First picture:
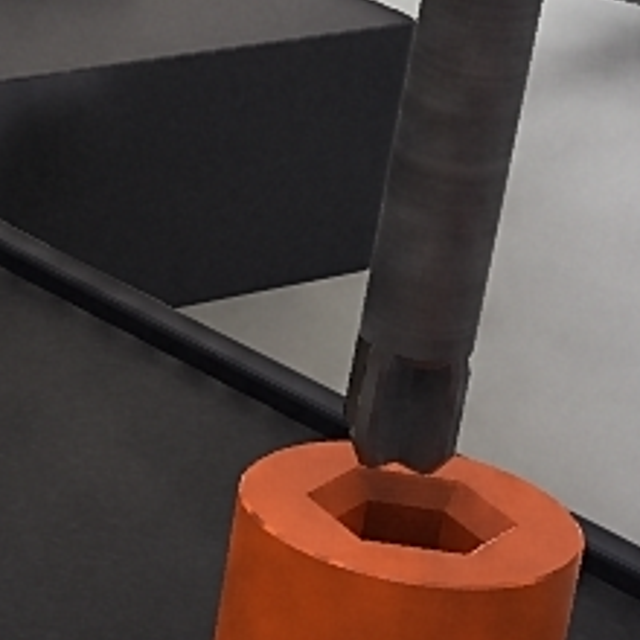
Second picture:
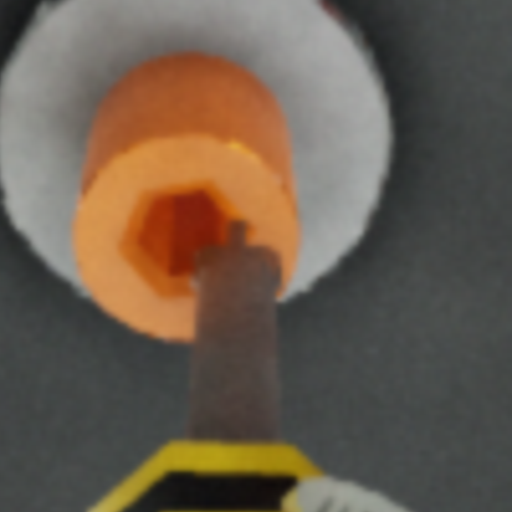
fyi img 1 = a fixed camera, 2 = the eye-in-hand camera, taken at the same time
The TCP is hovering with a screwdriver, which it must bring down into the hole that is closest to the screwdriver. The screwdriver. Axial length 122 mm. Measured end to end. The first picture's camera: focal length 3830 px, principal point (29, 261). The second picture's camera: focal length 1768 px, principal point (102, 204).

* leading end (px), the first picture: (393, 458)
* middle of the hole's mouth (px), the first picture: (411, 509)
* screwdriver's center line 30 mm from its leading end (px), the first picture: (463, 96)
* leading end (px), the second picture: (237, 250)
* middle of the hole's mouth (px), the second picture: (186, 240)
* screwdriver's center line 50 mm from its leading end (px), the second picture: (232, 471)
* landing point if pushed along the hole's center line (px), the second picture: (236, 228)
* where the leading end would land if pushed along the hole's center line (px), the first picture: (380, 533)
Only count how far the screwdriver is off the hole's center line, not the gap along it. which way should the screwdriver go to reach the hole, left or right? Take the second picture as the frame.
left
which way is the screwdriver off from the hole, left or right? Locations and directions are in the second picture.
right
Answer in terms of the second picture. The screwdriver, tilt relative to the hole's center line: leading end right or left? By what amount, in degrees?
right, 1°
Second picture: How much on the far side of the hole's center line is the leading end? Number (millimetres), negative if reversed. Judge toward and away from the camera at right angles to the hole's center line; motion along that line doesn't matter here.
-1.6
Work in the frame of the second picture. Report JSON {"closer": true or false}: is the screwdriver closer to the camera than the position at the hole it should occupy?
{"closer": true}
